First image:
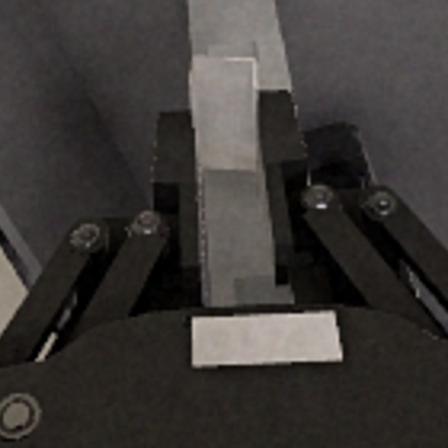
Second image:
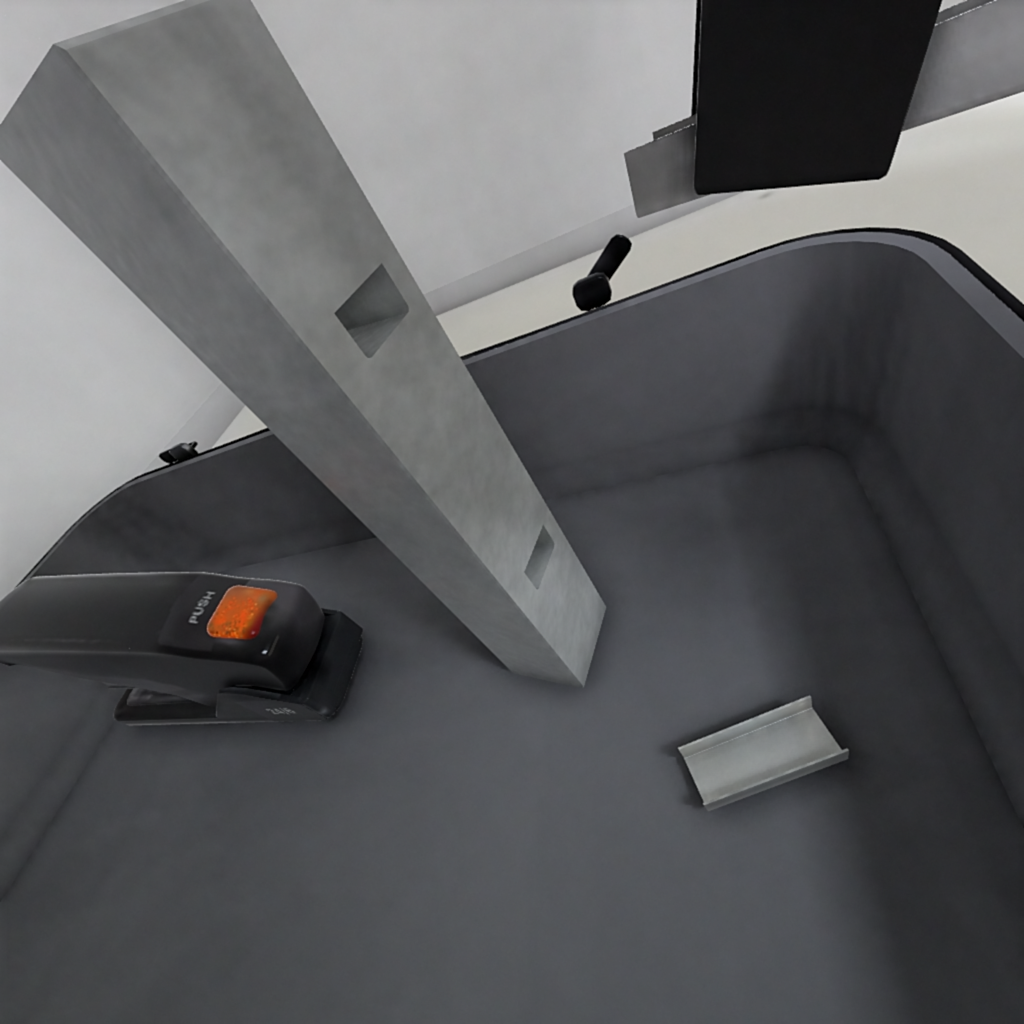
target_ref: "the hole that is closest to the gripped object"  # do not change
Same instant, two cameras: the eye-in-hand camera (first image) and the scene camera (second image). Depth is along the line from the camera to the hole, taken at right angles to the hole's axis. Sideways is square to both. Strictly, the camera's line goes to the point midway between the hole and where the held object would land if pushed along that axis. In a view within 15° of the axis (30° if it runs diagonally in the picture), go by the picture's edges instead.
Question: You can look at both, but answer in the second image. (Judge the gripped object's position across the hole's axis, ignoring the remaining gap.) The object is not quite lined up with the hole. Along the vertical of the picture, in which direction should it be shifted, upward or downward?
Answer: Downward
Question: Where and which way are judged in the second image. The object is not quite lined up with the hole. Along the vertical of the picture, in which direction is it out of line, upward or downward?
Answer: Upward
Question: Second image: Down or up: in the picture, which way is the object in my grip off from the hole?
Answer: up
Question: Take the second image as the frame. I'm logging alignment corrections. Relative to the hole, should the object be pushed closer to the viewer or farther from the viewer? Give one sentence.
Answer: It should be pushed closer to the viewer.
